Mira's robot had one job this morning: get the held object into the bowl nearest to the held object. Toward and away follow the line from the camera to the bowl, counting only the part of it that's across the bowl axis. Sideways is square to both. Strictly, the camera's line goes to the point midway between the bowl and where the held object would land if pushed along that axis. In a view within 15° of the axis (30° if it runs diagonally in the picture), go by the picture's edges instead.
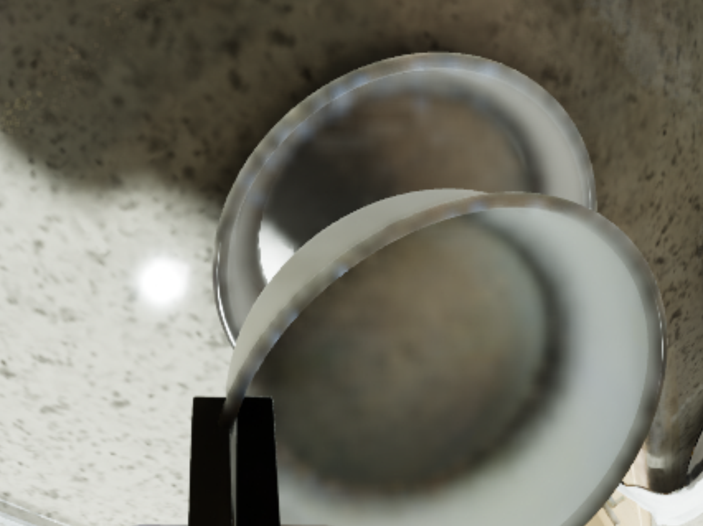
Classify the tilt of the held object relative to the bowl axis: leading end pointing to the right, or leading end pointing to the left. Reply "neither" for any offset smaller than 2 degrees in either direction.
left

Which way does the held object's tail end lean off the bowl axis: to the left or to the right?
right

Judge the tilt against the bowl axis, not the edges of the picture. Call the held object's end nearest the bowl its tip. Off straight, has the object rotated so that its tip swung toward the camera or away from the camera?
Away from the camera

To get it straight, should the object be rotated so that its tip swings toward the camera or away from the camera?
Toward the camera

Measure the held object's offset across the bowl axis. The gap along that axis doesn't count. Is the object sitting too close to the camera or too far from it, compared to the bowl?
Too far

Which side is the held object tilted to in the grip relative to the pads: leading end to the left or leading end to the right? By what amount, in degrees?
left, 2.9 degrees
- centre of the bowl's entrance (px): (428, 270)
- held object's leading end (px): (411, 367)
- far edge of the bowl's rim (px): (489, 381)
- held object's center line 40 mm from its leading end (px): (474, 449)
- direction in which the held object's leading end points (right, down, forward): [-0.13, -0.25, 0.96]
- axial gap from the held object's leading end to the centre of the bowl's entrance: 29 mm
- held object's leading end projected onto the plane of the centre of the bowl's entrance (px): (382, 311)
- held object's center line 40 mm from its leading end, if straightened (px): (466, 477)
